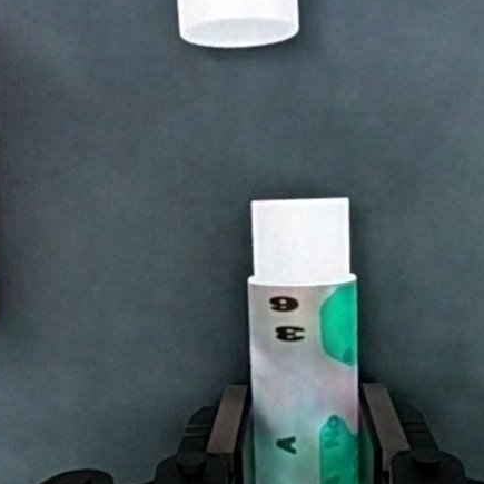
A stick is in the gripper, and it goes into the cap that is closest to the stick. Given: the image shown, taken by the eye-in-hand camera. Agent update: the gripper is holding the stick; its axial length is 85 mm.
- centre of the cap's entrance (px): [239, 33]
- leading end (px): [299, 199]
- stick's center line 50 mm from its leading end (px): [305, 427]
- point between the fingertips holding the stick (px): [305, 435]
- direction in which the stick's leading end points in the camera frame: [-0.03, -0.98, -0.17]
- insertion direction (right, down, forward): [-0.05, -0.98, -0.17]

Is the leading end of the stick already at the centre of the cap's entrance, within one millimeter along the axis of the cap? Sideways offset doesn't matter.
no
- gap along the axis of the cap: 33.3 mm
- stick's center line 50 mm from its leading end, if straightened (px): [310, 427]
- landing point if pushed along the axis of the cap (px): [292, 32]

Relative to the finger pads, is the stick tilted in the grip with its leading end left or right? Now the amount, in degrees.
0°

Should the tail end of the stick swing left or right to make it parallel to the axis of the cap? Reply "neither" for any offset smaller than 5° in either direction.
neither

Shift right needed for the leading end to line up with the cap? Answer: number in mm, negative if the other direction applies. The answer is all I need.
-10.6

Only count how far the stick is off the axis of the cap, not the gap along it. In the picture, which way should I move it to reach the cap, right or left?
left
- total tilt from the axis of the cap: 1°
